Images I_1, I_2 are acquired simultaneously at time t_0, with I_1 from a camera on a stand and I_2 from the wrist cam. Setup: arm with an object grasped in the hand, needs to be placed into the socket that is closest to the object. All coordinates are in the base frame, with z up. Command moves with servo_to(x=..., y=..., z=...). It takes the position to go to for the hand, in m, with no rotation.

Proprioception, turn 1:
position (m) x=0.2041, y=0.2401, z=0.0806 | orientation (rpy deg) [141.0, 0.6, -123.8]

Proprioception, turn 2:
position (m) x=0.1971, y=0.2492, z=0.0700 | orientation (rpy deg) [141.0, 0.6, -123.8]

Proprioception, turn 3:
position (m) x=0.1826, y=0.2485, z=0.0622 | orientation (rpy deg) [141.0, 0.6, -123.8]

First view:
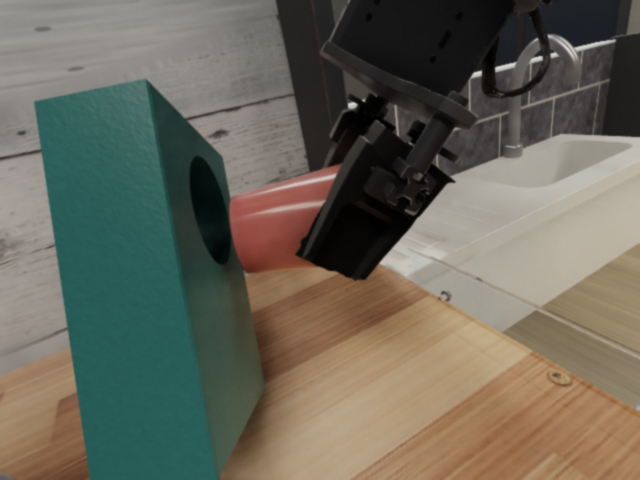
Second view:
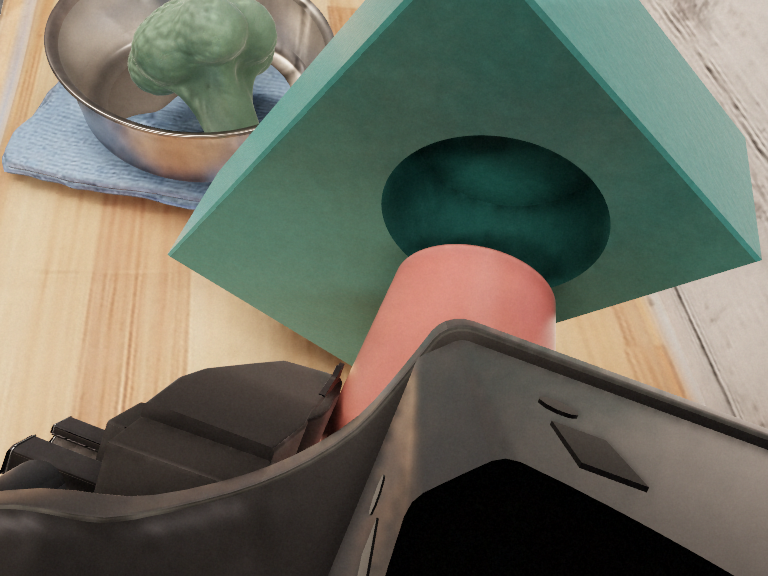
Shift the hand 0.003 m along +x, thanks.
servo_to(x=0.1856, y=0.2485, z=0.0622)
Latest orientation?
[141.0, 0.6, -123.8]
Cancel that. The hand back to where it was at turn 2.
servo_to(x=0.1971, y=0.2492, z=0.0700)
